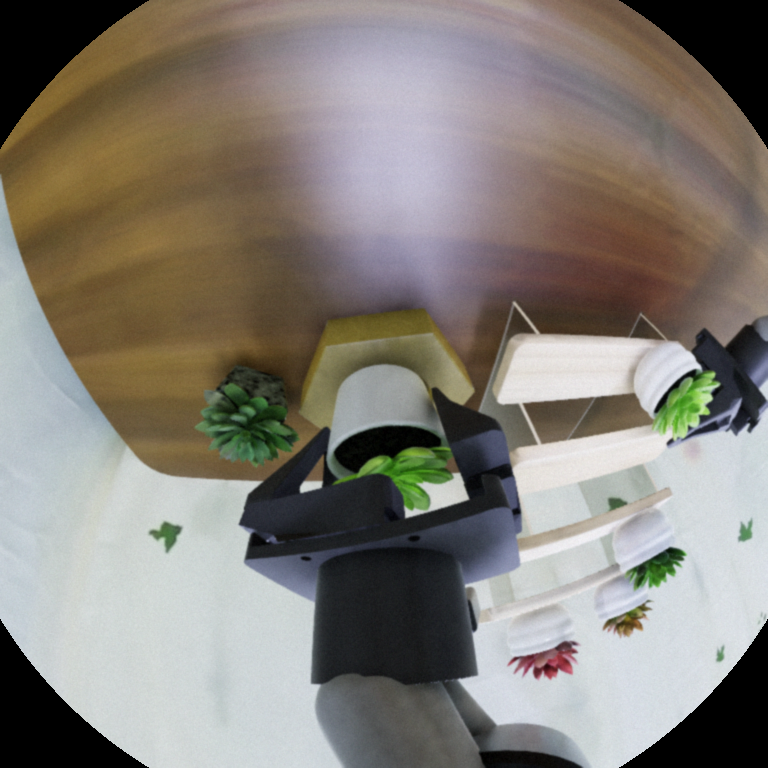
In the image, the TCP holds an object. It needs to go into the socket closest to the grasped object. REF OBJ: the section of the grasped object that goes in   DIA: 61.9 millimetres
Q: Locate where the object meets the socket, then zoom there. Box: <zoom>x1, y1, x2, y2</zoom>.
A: <zoom>250, 250, 500, 500</zoom>
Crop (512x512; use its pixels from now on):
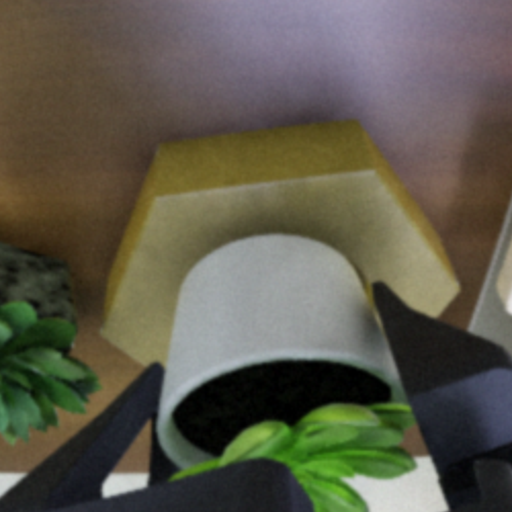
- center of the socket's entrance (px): [281, 314]
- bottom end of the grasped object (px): [269, 300]
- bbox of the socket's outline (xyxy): [188, 244, 372, 371]
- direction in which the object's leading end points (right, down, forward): [-0.09, -0.69, 0.72]
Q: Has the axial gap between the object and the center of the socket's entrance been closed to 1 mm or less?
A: no
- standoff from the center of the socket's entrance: 11 mm
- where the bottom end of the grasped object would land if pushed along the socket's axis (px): [267, 278]
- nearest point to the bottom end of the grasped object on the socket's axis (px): [284, 337]
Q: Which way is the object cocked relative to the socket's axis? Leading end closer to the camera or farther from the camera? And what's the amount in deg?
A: 0.4 degrees farther
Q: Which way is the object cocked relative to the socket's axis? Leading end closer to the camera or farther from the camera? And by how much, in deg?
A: 0.4 degrees farther
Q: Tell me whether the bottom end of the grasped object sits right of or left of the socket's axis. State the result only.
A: left
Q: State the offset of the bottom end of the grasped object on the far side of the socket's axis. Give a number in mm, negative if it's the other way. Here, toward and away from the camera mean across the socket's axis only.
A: -19
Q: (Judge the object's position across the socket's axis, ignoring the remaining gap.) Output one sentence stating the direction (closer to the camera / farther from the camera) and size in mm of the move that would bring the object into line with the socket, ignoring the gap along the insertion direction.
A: Move it 19 mm farther from the camera.
